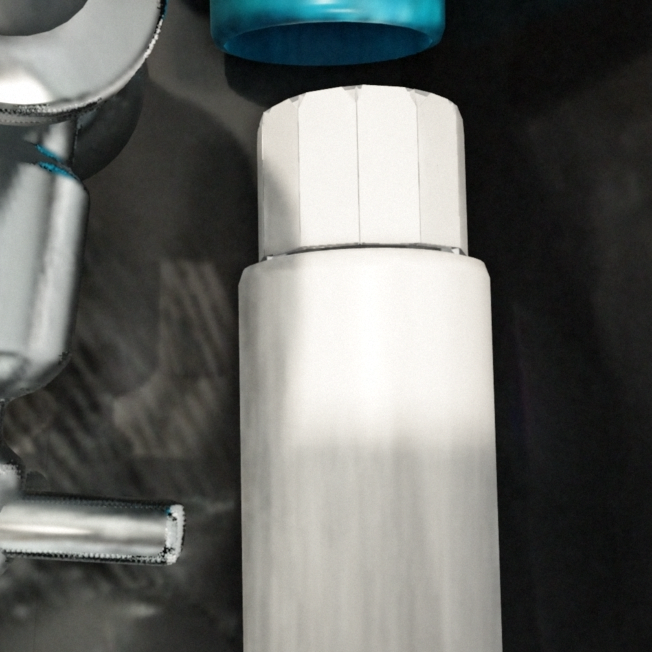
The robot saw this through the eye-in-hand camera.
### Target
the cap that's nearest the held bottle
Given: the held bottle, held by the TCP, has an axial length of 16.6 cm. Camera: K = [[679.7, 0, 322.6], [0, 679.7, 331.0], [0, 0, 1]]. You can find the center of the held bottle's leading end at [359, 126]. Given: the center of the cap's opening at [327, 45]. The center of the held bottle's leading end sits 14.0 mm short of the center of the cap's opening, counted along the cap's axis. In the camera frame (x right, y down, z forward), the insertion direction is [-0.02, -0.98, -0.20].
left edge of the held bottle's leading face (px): [257, 129]
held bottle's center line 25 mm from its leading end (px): [362, 277]
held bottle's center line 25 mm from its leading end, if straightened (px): [360, 278]
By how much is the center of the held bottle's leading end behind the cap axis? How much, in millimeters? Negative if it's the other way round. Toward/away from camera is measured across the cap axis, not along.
-7
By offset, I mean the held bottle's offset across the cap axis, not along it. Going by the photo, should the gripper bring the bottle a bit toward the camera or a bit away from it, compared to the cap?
A bit away from the camera, 7 mm.
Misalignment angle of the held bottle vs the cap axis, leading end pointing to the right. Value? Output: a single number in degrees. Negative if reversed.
-0.5
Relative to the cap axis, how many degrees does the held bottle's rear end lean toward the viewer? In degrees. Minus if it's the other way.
14.7
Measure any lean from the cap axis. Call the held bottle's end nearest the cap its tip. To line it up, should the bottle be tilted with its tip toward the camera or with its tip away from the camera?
Tilt it 14.7° with its tip toward the camera.
